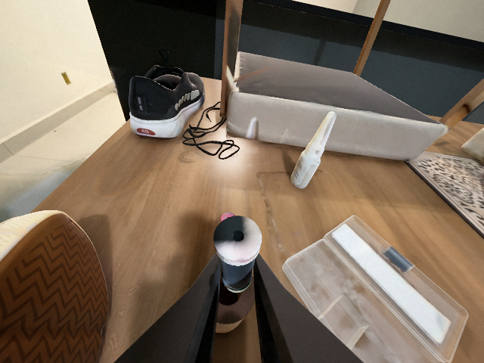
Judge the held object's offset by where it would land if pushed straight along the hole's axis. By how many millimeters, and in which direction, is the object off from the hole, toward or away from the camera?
4.4 mm away from the camera
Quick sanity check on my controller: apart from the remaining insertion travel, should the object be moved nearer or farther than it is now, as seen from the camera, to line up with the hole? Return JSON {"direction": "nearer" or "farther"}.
{"direction": "nearer"}
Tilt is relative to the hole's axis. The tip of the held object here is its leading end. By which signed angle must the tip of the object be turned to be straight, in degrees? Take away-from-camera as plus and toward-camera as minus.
-5.9°
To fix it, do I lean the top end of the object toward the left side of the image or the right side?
Right side
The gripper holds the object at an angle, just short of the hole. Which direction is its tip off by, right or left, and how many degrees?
Right, 5.4 degrees
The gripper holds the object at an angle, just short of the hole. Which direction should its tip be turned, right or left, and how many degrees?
Left, 5.4 degrees
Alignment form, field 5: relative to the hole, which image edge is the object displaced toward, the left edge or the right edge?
Right edge
